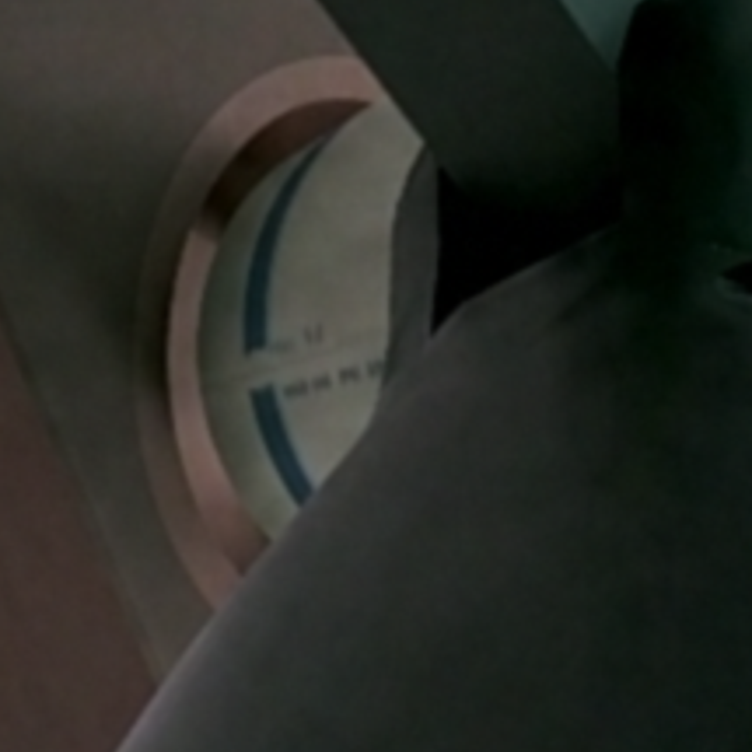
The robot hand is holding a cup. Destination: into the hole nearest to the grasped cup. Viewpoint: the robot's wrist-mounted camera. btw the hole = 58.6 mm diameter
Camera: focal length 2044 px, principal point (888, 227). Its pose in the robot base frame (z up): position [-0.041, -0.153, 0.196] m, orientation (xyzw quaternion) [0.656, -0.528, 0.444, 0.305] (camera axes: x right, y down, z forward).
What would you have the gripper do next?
Swing the cup's back end 6.7° toward the bottom of the picture and 18.8° to the far side, pivoting on its leading end. Move the cup 4.1 mm to the far side. Then push it straight in.
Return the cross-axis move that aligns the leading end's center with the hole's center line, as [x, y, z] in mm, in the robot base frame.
[1.4, -3.9, 0.0]
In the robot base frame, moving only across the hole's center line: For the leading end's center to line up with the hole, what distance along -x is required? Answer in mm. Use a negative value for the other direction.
-1.4
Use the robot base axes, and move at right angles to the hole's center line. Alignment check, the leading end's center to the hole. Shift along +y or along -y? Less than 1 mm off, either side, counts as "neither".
-y
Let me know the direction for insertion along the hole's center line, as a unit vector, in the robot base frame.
[0.00, 0.00, -1.00]
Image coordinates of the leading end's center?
(422, 363)
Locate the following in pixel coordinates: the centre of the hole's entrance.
(365, 362)
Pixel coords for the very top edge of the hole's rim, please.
(355, 99)
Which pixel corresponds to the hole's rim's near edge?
(169, 372)
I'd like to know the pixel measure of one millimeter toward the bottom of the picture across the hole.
9.0
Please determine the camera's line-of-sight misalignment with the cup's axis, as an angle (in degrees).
34.0°
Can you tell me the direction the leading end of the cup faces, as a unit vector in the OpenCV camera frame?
[-0.71, 0.19, 0.68]
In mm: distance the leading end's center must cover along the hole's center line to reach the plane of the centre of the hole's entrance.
11.0 mm
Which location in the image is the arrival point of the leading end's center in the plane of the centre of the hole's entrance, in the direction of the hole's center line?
(341, 367)
